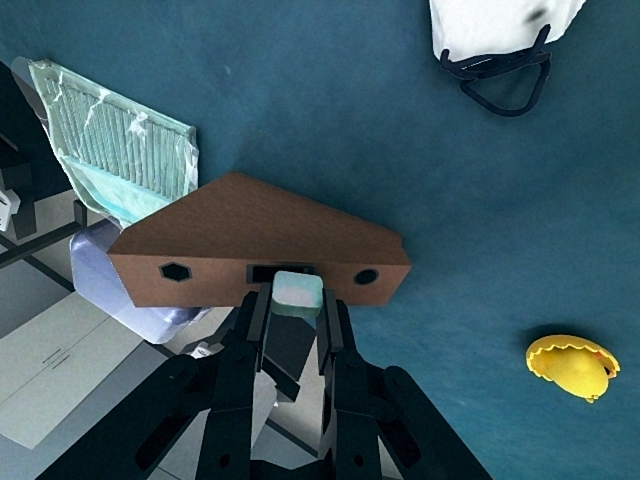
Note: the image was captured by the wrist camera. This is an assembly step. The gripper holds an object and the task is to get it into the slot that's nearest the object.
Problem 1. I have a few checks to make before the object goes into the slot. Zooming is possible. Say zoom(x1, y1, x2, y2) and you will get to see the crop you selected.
zoom(230, 210, 380, 360)
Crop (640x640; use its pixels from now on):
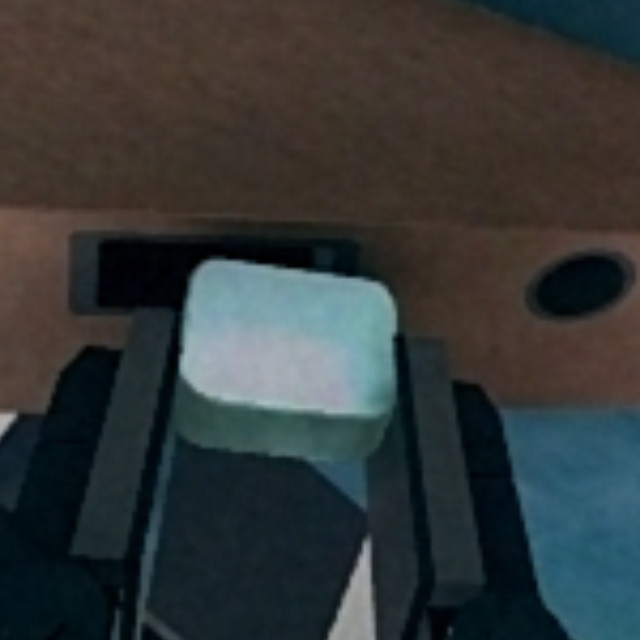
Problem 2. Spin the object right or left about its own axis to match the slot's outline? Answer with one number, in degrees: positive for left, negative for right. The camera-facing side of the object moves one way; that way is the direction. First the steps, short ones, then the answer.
Across its leading end, its midline runs from (193, 281) to (383, 307)
Matched to the slot, that would run from (193, 282) to (384, 306)
So it's rolled about 1° right
=> 1
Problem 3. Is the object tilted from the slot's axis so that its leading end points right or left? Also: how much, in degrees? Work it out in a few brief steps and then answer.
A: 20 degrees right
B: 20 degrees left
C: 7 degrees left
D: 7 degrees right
Leading end at (290, 294)
20 mm back along its center line: (281, 419)
If it were straight, that would be at (302, 426)
The difference has a component of 20.7 px left
At about 8.47 px/mm, that's 20.7 / 8.47 = 2.4 mm
Its back end leans asin(2.4 / 20) = 7° that way, so its leading end points right
=> D
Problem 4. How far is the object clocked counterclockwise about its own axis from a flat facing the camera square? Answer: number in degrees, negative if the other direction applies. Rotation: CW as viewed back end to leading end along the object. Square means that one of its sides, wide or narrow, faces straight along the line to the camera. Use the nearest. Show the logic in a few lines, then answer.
Across its leading end, its midline runs from (193, 281) to (383, 307)
Square to the camera, that would run from (193, 289) to (385, 300)
So it's rolled about 7° clockwise
=> -7
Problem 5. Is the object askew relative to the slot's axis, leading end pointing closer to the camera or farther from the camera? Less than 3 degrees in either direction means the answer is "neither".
Farther
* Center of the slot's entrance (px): (215, 278)
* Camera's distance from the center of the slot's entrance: 13.6 cm
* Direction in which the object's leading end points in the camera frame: [-0.03, -0.60, 0.80]
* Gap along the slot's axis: 3.5 mm
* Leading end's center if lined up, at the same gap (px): (216, 298)
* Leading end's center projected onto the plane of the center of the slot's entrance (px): (288, 274)
